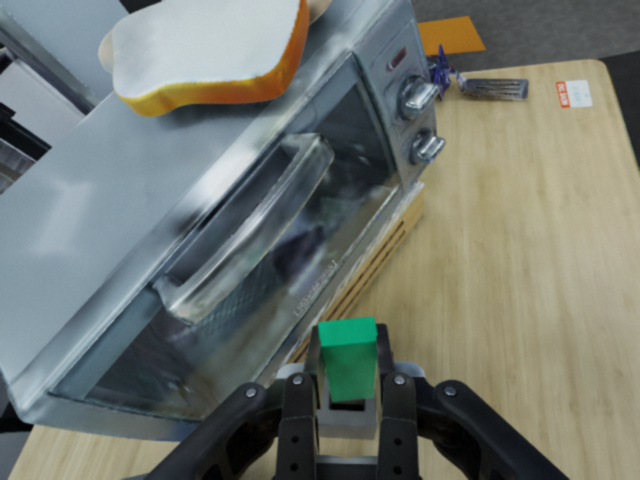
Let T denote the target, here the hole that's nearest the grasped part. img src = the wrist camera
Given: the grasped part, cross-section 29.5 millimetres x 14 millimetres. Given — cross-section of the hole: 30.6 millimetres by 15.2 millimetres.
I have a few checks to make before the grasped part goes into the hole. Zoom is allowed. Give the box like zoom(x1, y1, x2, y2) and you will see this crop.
zoom(280, 300, 430, 450)
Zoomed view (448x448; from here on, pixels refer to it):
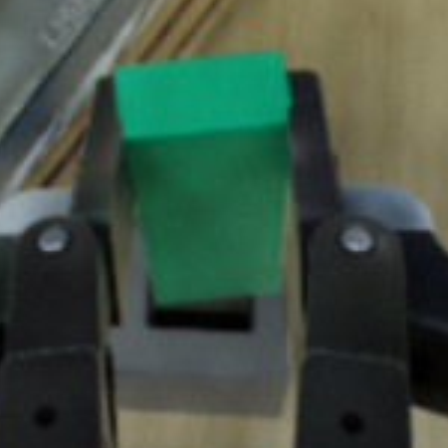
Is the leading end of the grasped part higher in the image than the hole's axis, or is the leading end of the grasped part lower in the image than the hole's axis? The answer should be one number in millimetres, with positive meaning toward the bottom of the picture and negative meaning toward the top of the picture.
6.7
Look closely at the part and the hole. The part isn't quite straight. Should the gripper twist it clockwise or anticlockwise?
clockwise
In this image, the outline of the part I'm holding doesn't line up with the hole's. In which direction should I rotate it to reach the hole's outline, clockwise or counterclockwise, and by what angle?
Clockwise, 7°.
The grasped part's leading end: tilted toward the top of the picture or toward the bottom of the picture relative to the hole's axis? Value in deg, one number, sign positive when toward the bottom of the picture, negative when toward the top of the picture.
0
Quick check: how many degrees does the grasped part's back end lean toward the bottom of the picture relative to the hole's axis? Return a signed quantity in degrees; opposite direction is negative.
0
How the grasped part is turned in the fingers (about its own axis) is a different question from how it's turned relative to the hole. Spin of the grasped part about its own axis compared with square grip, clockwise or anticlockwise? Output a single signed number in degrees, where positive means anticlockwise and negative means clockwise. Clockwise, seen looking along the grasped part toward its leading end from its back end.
6
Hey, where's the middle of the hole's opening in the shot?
[200, 300]
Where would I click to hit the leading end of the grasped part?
[214, 268]
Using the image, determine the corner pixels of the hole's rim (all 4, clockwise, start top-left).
[146, 269], [254, 274], [255, 332], [144, 327]
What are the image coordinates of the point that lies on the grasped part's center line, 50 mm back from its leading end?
[208, 185]
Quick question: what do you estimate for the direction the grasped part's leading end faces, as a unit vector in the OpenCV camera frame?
[0.09, 0.67, 0.74]
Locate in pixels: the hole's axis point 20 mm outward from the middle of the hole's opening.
[199, 278]
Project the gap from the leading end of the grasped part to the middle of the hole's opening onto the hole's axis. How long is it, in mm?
Hard to tell from this far: about 34 to 66 mm. A closer look would settle it.
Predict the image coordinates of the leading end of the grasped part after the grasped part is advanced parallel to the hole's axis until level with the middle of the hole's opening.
[213, 326]
